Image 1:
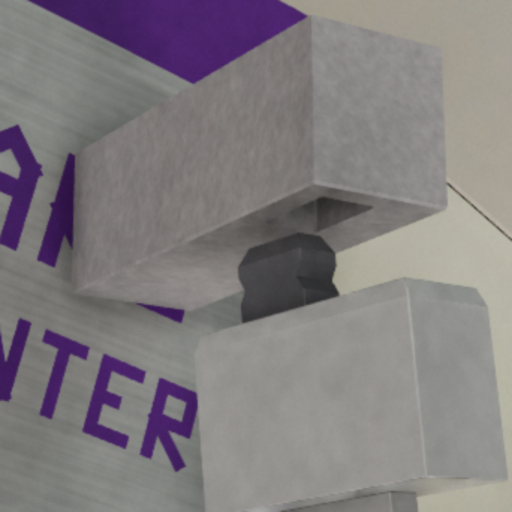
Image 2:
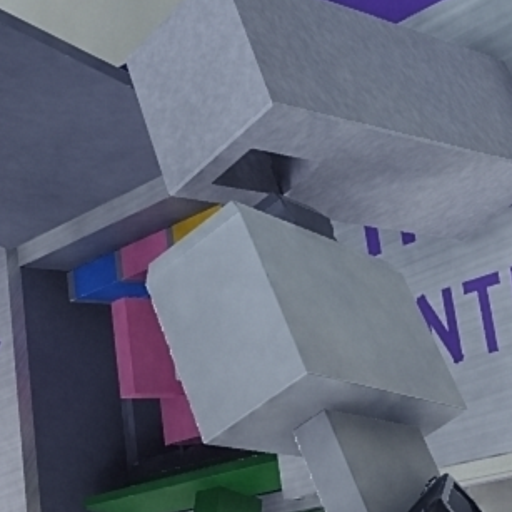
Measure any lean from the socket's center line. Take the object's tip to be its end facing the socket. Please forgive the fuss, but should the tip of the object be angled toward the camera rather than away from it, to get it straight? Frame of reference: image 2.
Yes

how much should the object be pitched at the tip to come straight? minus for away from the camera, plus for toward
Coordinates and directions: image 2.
+3.5°

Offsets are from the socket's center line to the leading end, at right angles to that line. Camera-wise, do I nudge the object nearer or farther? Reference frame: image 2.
nearer

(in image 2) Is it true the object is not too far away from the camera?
No

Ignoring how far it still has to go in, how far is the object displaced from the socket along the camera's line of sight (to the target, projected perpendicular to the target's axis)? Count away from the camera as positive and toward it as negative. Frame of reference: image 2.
+5.7 mm

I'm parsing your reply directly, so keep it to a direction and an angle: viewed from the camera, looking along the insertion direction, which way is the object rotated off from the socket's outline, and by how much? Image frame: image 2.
clockwise 11.2°

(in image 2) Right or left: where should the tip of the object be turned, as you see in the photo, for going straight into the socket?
right

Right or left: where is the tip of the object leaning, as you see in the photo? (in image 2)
left

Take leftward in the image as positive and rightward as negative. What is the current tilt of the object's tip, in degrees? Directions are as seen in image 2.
3.2°
